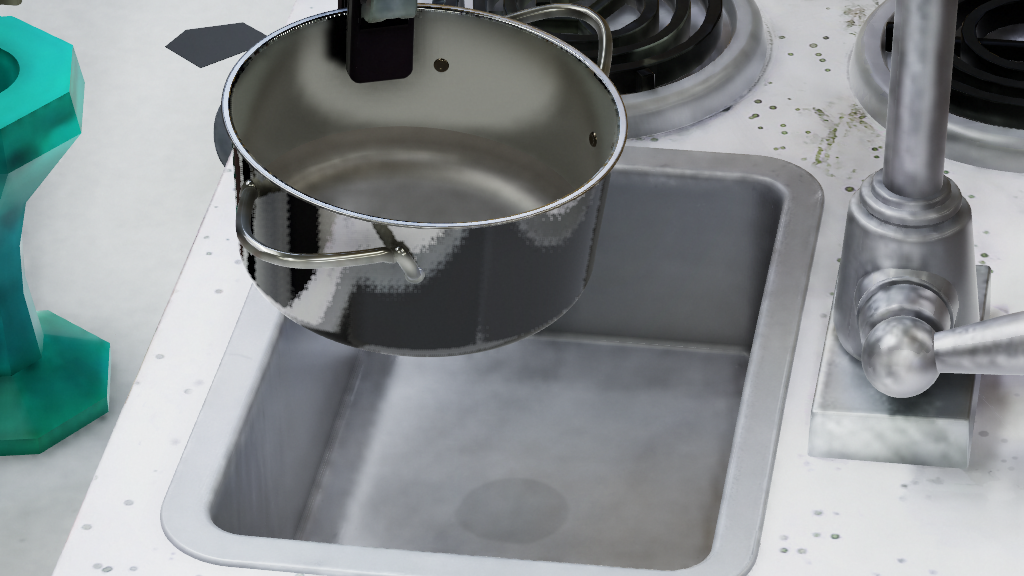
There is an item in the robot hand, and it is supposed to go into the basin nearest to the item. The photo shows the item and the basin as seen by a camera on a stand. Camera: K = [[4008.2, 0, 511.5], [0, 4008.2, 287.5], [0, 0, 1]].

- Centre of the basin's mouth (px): (511, 343)
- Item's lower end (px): (414, 264)
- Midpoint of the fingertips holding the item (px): (372, 65)
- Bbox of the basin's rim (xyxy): [195, 147, 790, 574]
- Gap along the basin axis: 25 mm
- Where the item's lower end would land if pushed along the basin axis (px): (417, 327)
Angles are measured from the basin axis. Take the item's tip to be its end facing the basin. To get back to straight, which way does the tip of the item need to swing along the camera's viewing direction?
Toward the camera
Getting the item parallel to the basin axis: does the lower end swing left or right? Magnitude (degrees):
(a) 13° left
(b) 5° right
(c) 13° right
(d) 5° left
b
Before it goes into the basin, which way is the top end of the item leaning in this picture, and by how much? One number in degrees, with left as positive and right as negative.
-5°
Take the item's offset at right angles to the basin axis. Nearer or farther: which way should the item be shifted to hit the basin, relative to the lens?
Nearer
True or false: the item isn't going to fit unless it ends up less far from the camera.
True
